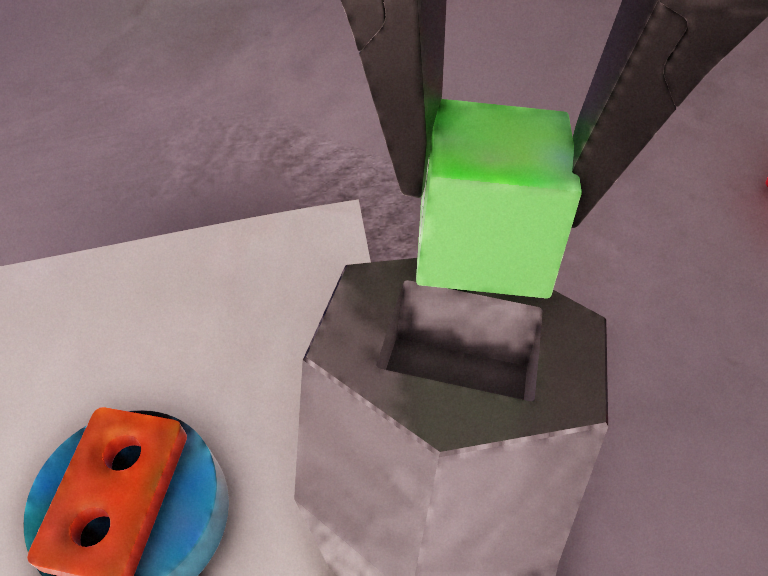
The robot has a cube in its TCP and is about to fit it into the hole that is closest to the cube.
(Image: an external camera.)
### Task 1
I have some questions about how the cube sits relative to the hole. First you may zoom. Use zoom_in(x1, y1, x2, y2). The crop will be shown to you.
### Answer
zoom_in(210, 30, 660, 480)
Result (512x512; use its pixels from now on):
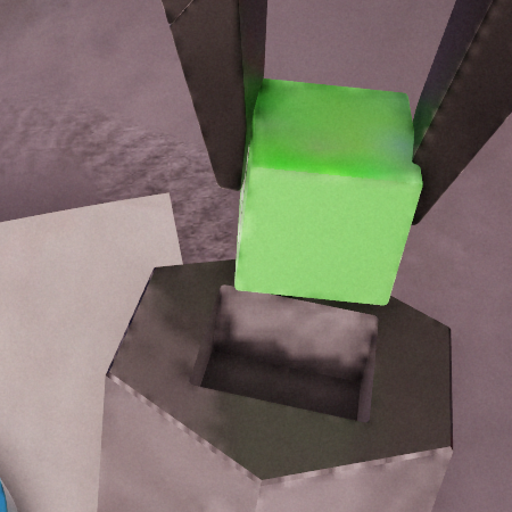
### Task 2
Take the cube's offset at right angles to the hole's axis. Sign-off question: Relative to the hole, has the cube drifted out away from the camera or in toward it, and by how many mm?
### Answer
Out away from the camera, 19.6 mm
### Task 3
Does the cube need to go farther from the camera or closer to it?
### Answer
Closer to the camera, by 19.6 mm.
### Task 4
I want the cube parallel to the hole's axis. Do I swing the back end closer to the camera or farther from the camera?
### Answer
Farther
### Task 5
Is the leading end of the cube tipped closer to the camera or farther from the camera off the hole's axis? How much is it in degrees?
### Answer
8° farther
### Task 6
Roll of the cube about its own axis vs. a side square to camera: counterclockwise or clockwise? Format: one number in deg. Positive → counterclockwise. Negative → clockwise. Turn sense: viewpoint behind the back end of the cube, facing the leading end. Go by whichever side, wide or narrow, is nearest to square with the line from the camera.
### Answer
8
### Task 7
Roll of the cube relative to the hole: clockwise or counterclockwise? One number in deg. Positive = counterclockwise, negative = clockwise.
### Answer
8
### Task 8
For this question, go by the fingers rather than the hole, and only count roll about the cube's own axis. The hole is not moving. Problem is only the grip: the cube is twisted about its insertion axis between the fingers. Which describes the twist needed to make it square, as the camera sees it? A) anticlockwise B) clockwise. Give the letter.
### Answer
B
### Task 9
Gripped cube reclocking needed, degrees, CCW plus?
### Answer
-8°
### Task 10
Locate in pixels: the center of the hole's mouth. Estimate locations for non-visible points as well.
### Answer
[289, 348]
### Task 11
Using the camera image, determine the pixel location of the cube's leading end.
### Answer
[309, 249]
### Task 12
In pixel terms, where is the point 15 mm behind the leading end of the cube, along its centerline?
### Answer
[323, 184]
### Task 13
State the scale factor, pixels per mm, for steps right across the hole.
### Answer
5.8
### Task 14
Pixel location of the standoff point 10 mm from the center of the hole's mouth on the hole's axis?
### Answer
[298, 302]
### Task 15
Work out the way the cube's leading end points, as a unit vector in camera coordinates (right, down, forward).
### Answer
[-0.07, 0.72, 0.69]
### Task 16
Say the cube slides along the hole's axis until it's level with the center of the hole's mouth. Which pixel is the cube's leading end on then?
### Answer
[302, 285]
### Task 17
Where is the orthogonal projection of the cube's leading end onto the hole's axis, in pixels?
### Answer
[297, 310]
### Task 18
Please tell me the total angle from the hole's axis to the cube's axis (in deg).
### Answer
8
